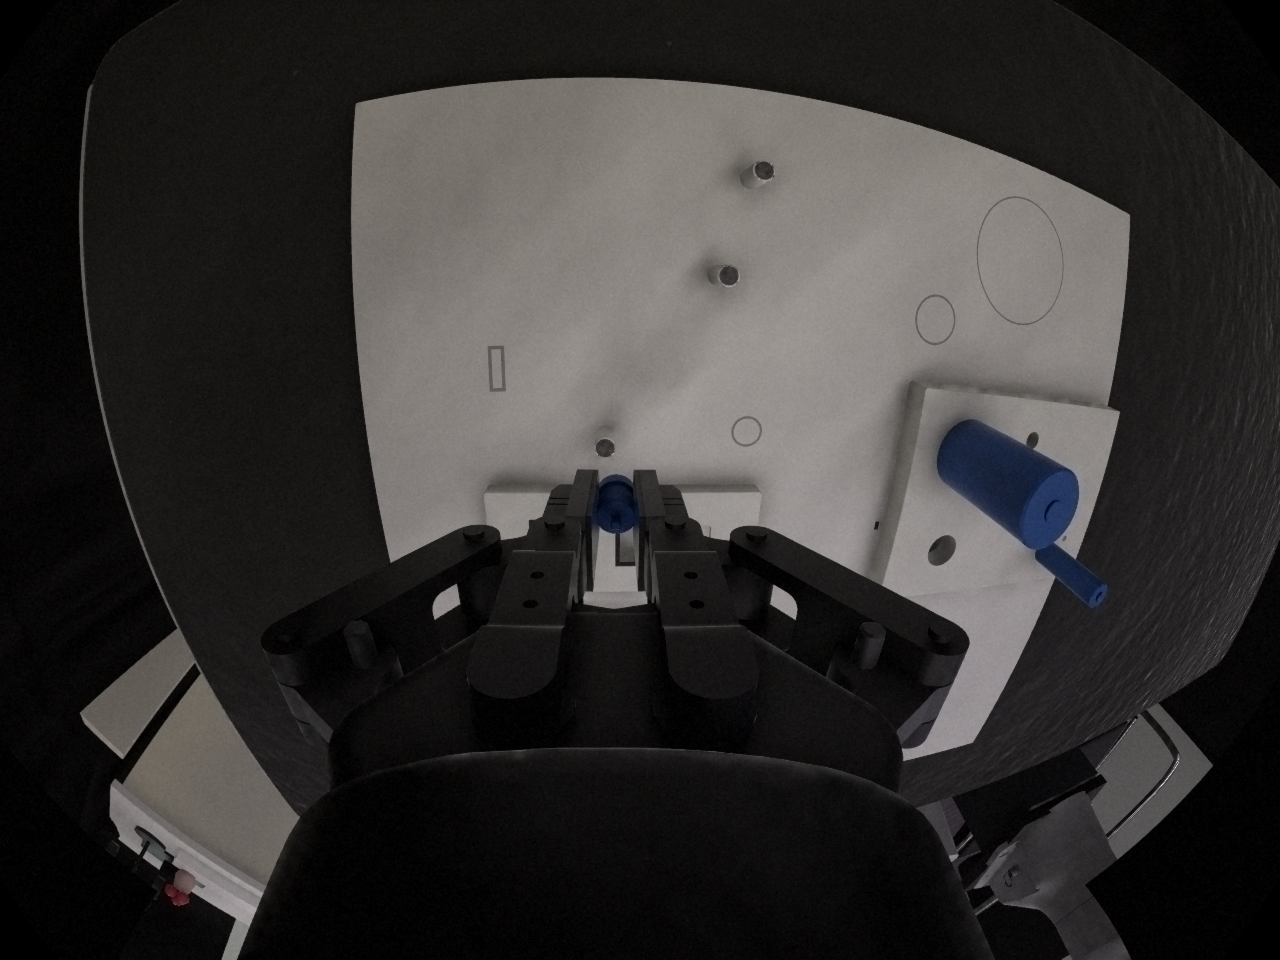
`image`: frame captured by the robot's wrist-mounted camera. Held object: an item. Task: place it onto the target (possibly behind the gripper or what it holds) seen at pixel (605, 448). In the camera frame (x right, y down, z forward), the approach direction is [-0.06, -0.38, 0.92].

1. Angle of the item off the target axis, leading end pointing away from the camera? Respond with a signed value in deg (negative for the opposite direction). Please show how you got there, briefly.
Leading end at [616, 490]
20 mm back along its center line: [615, 525]
If it were straight, that would be at [617, 518]
The difference has a component of 6.7 px farther from the camera
At about 3.08 px/mm, that's 6.7 / 3.08 = 2.2 mm
Its back end leans asin(2.2 / 20) = 6° that way, so its leading end points closer to the camera
Final answer: -6
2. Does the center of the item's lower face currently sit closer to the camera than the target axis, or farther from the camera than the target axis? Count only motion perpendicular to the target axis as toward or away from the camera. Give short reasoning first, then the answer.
Leading end at [616, 490], target at [605, 448]
Gap along the axis ≈ 25.7 mm
Pushed straight on, it lands at [615, 462]
Its miss has a component of 14.7 px farther from the camera
Scale that way ≈ 2.57 px/mm
Offset = 14.7 / 2.57 = 5.7 mm
Final answer: Farther
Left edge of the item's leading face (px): [597, 490]
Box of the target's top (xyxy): [594, 437, 616, 458]
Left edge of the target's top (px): [594, 448]
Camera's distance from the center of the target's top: 19.0 cm
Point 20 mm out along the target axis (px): [604, 468]
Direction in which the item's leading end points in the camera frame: [-0.03, -0.48, 0.88]
